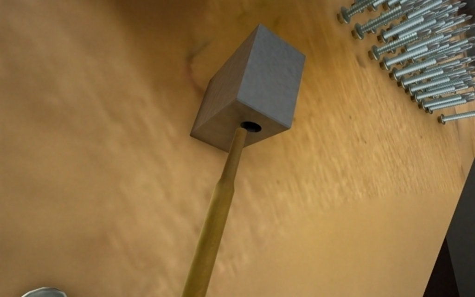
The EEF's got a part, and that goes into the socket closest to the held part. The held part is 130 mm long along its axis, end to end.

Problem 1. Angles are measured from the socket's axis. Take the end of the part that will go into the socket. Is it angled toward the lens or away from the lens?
Toward the lens
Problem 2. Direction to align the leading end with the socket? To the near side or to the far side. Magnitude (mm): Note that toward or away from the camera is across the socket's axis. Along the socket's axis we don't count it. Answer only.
0.0 mm
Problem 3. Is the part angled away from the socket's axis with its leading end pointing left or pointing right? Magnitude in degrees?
0°
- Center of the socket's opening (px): [250, 127]
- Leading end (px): [241, 129]
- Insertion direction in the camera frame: [0.26, -0.90, 0.35]
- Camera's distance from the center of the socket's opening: 8.1 cm
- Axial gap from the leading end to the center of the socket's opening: 1.8 mm
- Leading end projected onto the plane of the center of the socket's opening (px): [243, 125]
